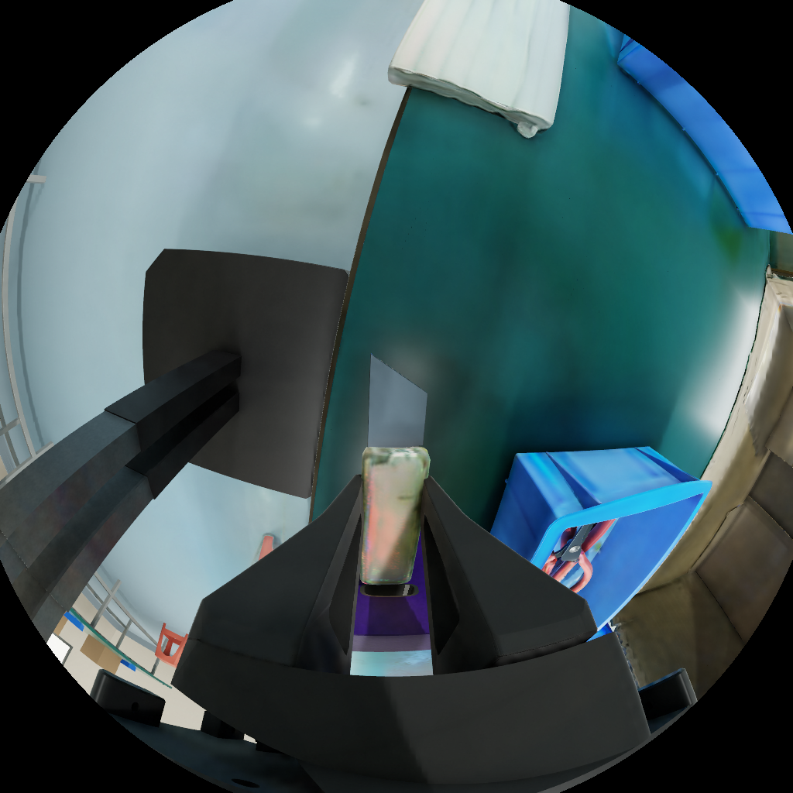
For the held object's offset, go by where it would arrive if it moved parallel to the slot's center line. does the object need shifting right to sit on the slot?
yes
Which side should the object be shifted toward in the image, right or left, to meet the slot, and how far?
Right, 2.9 mm
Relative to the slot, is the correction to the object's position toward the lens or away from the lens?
Toward the lens
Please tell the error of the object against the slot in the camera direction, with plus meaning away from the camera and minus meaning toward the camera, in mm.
+1.5 mm
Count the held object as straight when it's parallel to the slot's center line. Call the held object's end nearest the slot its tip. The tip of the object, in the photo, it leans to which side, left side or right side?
right
